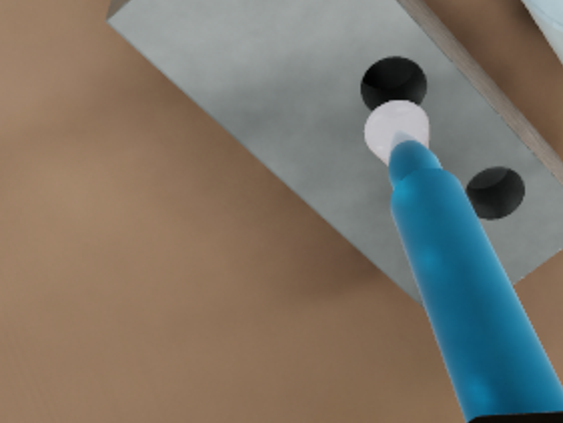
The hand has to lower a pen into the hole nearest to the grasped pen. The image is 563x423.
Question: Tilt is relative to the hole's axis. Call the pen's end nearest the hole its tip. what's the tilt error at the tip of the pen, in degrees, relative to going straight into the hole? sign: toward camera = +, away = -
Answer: -2°

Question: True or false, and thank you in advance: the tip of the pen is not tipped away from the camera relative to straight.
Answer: False

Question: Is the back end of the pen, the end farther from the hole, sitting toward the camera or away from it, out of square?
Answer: Toward the camera

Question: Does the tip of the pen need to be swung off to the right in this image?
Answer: Yes.

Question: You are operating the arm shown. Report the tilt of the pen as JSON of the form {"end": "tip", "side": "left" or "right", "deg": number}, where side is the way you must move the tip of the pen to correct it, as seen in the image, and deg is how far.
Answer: {"end": "tip", "side": "right", "deg": 3}

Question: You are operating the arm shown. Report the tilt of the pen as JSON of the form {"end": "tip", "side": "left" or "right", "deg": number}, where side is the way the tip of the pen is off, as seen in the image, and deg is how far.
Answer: {"end": "tip", "side": "left", "deg": 3}

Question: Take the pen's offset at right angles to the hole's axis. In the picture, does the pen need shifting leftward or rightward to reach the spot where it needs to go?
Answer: It needs shifting rightward.

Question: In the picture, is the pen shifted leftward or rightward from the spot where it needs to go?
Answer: It's shifted leftward.

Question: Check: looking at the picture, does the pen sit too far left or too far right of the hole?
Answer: Too far left

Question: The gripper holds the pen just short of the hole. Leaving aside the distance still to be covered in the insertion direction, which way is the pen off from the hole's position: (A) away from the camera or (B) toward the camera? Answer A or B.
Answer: B

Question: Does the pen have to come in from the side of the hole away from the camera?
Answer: No

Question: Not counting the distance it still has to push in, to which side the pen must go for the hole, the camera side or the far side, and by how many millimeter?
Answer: To the far side, 4.0 mm.
